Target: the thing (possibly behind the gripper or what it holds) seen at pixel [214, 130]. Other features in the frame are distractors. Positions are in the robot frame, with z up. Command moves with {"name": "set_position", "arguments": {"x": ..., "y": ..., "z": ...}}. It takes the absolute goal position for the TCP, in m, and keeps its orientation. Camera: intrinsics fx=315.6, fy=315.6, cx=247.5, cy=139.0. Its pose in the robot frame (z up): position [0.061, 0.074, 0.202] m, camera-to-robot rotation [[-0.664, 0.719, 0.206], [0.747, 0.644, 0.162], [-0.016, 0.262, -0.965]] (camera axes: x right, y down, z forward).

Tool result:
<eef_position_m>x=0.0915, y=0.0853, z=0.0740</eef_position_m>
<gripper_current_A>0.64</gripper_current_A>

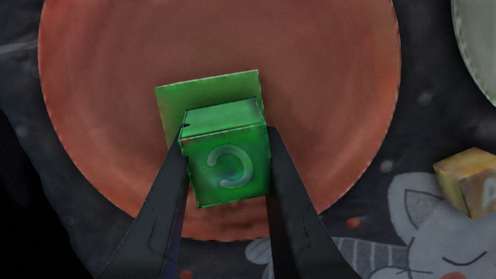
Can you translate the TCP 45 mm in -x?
{"name": "set_position", "arguments": {"x": 0.0465, "y": 0.0853, "z": 0.0740}}
